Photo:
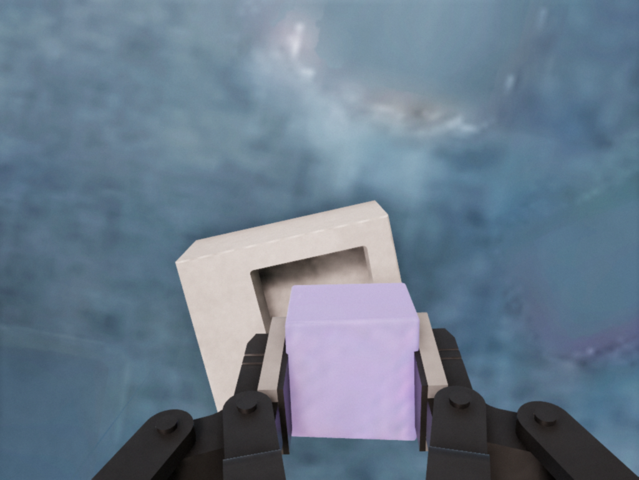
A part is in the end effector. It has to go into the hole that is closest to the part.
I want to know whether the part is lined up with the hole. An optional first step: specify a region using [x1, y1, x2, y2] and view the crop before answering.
[210, 190, 490, 470]
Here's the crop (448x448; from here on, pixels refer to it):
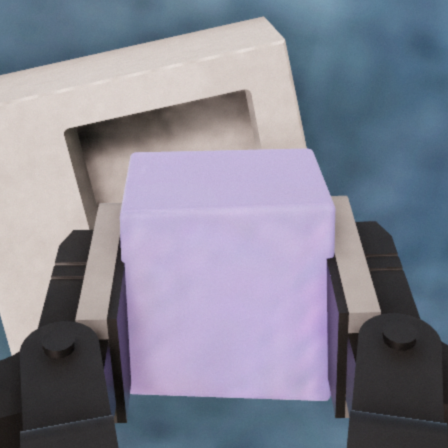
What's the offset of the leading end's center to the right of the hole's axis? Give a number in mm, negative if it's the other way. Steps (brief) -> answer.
Leading end at (223, 231), hole at (176, 195)
Gap along the axis ≈ 17.3 mm
Pushed straight in, it lands at (217, 203)
Its miss has a component of 39.8 px to the right
Scale that way ≈ 4.32 px/mm
Offset = 39.8 / 4.32 = 9.2 mm
=> 9.2
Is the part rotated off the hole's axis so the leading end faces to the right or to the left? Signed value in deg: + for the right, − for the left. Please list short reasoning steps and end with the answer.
Leading end at (223, 231)
30 mm back along its center line: (225, 292)
If it were straight, that would be at (236, 292)
The difference has a component of 10.4 px to the left
At about 5.56 px/mm, that's 10.4 / 5.56 = 1.9 mm
Its back end leans asin(1.9 / 30) = 4° that way, so its leading end points to the right
=> 4
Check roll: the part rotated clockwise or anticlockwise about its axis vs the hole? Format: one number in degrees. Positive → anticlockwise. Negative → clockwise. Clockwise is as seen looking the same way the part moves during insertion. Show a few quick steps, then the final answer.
Across its leading end, its midline runs from (134, 232) to (313, 229)
Matched to the hole, that would run from (136, 247) to (311, 213)
So it's rolled about 10° clockwise
=> -10
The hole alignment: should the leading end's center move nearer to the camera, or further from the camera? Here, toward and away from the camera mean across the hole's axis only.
Nearer
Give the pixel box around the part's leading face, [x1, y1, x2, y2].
[130, 146, 313, 310]
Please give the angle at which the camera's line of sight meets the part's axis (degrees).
21
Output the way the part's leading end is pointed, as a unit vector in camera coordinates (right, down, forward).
[0.04, -0.20, 0.98]
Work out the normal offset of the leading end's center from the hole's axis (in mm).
9.8
